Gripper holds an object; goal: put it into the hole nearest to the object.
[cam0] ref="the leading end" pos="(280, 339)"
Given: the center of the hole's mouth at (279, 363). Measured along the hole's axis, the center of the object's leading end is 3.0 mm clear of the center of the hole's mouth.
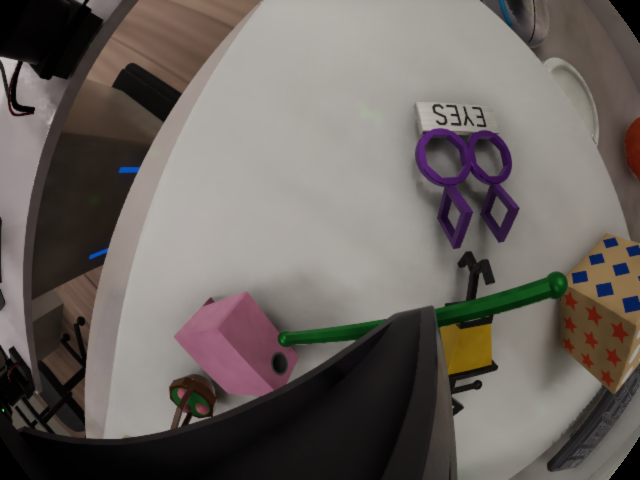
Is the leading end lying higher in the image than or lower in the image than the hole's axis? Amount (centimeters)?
0.79 cm higher
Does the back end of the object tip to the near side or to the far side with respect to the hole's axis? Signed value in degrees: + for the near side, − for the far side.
+6
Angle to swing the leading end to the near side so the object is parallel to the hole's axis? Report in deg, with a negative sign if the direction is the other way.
+6
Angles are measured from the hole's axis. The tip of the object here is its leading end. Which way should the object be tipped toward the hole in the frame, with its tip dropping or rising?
dropping
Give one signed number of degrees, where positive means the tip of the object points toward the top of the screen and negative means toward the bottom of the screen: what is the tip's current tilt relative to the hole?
5
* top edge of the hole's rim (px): (278, 354)
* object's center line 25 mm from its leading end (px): (345, 333)
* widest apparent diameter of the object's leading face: 15 px
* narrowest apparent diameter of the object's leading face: 11 px
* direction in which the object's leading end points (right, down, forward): [-0.76, 0.30, 0.57]
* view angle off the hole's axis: 47°
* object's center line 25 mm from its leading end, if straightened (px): (349, 325)
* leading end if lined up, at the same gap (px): (286, 363)
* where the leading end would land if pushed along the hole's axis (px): (273, 340)
